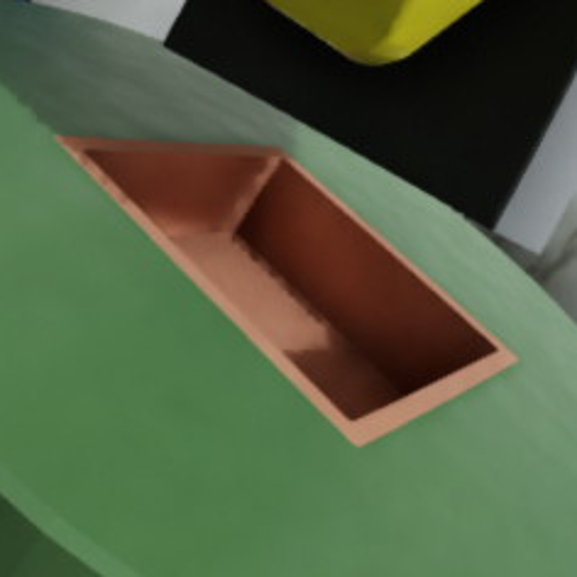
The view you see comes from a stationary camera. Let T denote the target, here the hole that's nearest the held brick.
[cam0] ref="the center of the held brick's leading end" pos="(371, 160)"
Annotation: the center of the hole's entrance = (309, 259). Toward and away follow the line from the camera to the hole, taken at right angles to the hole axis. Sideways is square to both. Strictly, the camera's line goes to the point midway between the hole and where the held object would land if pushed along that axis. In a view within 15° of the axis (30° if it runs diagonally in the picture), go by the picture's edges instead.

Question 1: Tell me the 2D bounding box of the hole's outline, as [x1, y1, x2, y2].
[81, 149, 499, 422]
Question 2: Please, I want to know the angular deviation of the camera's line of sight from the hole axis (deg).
69
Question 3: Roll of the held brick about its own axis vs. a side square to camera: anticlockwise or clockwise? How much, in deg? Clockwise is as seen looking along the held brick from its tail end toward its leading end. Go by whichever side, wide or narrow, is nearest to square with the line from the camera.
19 deg clockwise
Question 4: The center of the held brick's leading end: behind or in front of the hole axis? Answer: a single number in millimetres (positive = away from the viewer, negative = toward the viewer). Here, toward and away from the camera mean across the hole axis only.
0
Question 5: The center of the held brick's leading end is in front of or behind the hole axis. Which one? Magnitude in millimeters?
0 mm
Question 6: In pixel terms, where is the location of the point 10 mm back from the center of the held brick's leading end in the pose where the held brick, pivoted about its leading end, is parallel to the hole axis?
(430, 68)
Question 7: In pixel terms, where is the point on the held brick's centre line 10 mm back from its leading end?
(423, 63)
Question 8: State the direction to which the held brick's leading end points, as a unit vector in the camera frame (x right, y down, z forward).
[-0.47, 0.88, 0.12]
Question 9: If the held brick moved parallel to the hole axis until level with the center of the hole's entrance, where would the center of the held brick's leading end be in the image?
(306, 256)
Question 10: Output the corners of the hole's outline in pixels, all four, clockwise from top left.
(81, 149), (281, 156), (499, 350), (350, 422)
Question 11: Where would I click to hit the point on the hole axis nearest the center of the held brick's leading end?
(374, 163)
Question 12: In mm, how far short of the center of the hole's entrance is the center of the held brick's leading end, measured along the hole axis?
11 mm
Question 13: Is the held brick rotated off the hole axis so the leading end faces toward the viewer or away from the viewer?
Toward
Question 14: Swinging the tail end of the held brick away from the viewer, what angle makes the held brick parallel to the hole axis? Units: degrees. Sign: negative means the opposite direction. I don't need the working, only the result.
-14
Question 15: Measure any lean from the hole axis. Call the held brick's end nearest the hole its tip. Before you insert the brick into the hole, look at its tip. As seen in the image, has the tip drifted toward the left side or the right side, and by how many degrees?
The right side, 4 degrees
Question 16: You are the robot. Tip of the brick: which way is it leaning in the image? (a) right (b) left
a
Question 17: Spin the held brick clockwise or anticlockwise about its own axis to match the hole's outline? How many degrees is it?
4 deg clockwise
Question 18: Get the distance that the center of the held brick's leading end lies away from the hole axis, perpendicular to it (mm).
0
